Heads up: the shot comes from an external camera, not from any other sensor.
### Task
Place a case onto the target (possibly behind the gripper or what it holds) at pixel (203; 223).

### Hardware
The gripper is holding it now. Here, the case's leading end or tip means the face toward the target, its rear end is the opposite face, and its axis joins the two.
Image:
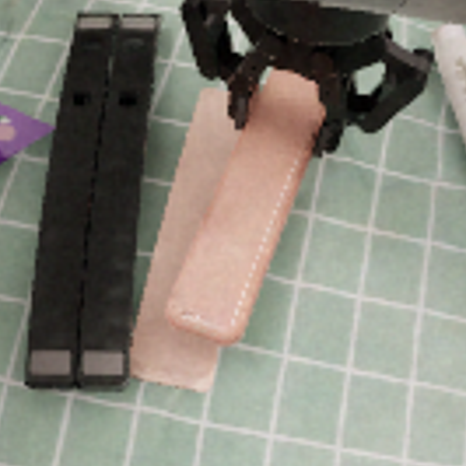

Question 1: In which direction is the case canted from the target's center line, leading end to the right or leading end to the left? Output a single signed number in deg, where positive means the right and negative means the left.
1.5
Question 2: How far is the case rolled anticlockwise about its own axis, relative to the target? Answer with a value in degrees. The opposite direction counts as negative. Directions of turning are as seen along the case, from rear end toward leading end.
-8.9
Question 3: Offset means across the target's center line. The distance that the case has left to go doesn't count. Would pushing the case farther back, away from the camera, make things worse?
Yes
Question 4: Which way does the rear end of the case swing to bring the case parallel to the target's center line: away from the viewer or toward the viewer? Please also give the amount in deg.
0.8° away
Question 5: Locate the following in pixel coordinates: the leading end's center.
(257, 193)
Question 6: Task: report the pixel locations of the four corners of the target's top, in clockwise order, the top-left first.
(201, 85), (275, 101), (211, 393), (122, 376)
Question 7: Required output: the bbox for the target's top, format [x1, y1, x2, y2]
[122, 85, 275, 393]
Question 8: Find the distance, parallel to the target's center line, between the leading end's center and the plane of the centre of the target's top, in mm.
Can't tell exactly at this size: about 0 to 23 mm. A closer look would help.
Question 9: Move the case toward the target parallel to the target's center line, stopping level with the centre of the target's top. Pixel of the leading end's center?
(254, 207)
